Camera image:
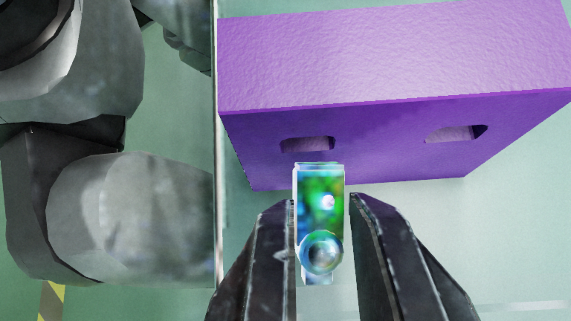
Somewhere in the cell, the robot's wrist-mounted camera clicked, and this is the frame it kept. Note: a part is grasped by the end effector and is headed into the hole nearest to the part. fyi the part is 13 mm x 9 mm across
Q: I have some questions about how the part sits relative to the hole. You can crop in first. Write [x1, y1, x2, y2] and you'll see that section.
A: [220, 111, 430, 321]
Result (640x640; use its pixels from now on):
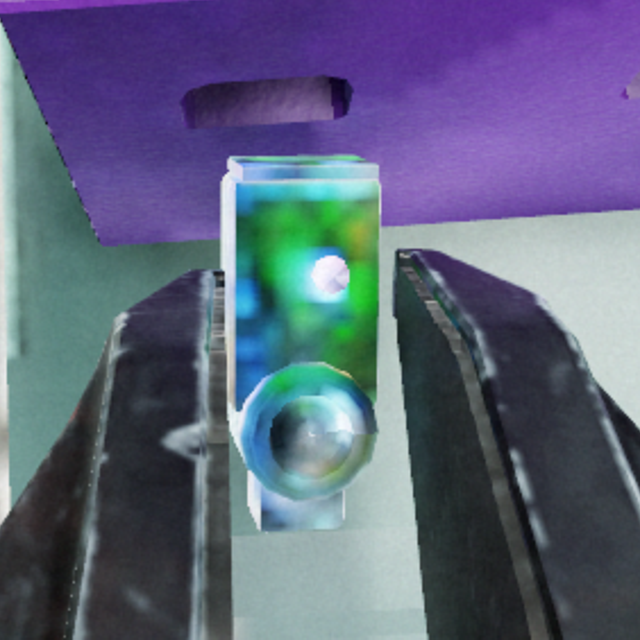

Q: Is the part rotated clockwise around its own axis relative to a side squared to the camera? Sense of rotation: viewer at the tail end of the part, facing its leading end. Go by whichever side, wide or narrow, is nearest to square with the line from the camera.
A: yes

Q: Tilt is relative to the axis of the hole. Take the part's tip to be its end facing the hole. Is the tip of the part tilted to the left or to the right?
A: The tip is tilted to the right.

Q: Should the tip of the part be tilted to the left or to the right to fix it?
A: The tip should be tilted to the left.

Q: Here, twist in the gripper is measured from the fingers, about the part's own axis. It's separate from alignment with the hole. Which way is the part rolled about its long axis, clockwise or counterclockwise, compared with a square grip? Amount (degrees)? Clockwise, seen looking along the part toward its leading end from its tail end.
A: 8° clockwise

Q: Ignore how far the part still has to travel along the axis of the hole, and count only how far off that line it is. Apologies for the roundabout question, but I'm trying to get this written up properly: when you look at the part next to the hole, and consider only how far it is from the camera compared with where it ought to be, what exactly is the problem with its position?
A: It's too far from the camera

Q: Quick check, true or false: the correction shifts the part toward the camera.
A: True

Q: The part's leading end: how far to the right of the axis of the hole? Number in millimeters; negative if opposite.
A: 2.5

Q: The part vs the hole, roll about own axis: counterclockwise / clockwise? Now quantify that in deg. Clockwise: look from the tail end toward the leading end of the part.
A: 8° clockwise

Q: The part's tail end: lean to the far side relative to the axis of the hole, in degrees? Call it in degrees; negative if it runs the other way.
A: 24

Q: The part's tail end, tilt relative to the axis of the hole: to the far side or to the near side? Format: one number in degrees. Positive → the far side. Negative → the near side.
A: 24

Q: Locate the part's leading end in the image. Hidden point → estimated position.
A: [301, 160]

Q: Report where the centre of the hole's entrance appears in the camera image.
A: [266, 102]

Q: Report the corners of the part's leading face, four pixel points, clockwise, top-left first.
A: [223, 156], [359, 154], [384, 163], [237, 166]

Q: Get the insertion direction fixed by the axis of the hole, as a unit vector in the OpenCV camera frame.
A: [-0.06, -0.94, 0.33]

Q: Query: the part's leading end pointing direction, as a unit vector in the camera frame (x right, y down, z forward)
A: [0.00, -1.00, -0.10]

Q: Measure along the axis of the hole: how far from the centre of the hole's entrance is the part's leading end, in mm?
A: 4.0 mm

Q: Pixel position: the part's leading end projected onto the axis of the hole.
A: [270, 147]

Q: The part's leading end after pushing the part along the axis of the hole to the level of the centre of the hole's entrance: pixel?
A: [297, 116]
